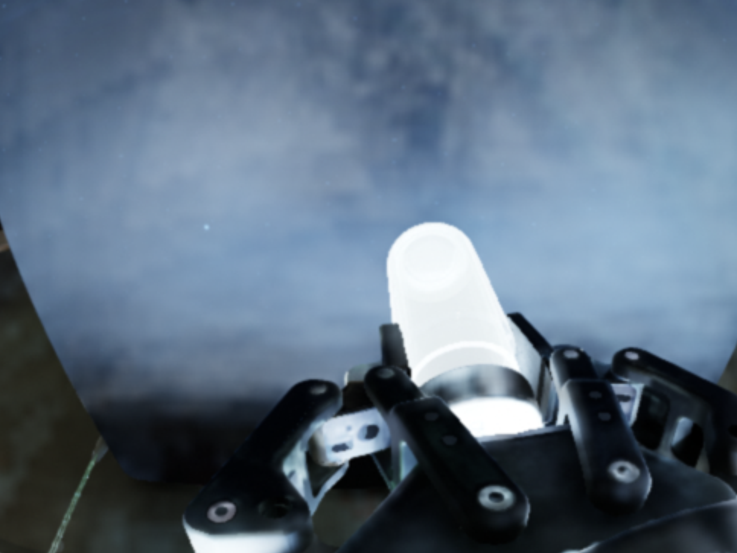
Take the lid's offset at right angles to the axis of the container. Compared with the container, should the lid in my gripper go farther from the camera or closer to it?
It should go closer to the camera.

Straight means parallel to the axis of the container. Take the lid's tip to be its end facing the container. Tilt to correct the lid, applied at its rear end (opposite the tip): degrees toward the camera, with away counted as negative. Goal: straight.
6°

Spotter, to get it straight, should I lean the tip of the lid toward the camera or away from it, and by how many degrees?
Away from the camera, 6°

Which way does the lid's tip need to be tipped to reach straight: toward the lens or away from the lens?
Away from the lens, by 6°.
